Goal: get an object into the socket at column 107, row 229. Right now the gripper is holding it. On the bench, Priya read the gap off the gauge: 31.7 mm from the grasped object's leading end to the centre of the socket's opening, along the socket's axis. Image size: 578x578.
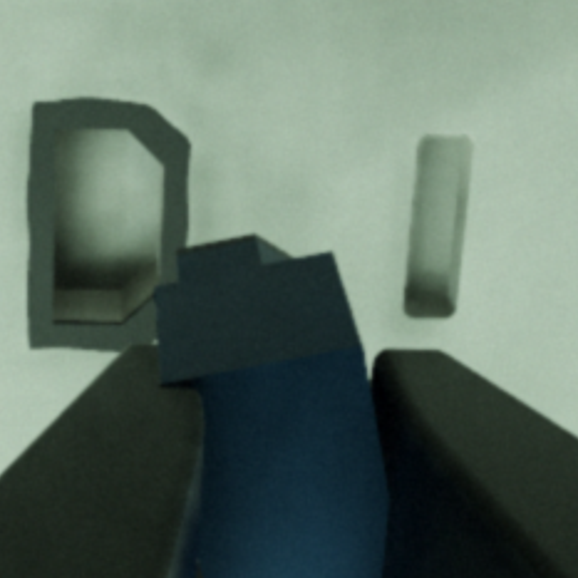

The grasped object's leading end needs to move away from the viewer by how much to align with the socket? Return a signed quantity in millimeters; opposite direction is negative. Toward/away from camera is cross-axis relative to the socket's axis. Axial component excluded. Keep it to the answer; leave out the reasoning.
+0.4

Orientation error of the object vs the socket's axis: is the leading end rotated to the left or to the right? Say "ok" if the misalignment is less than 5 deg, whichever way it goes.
ok

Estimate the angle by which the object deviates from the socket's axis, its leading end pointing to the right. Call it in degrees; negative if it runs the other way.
+1

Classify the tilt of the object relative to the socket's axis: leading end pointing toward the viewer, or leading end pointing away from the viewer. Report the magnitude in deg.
0 deg

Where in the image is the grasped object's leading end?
[259, 350]

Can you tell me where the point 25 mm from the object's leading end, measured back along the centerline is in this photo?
[291, 523]

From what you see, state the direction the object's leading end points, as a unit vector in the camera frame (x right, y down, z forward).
[0.03, -0.39, 0.92]

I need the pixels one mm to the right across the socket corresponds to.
11.4

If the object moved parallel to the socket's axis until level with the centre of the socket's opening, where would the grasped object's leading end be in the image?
[225, 207]

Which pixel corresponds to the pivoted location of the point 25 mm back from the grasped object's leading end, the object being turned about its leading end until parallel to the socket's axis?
[300, 519]
